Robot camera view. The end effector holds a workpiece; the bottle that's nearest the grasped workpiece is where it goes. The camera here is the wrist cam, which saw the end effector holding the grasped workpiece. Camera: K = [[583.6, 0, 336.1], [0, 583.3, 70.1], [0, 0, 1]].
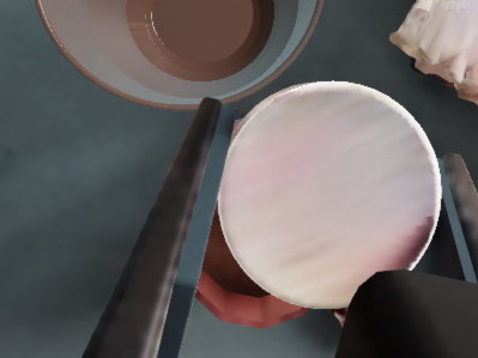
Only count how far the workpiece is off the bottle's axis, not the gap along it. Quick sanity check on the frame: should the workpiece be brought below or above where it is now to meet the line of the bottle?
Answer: Below

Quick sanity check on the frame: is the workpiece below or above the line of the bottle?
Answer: Above

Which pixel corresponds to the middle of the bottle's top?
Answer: [262, 246]

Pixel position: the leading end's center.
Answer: [319, 179]

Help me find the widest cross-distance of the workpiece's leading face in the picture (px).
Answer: 197 px

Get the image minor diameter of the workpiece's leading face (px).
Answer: 190 px

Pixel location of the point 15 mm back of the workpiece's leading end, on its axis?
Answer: [330, 191]

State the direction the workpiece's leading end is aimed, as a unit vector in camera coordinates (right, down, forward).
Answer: [-0.17, 0.03, 0.98]

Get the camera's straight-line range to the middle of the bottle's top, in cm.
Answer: 13.3 cm

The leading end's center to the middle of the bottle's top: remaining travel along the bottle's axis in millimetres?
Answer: Unclear from nearly end-on: roughly 0 to 11 mm. A side view would help.

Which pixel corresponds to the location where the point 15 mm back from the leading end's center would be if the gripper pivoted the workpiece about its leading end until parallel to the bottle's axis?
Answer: [330, 190]

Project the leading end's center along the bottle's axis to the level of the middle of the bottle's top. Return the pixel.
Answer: [315, 175]

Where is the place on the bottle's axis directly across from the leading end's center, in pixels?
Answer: [264, 254]
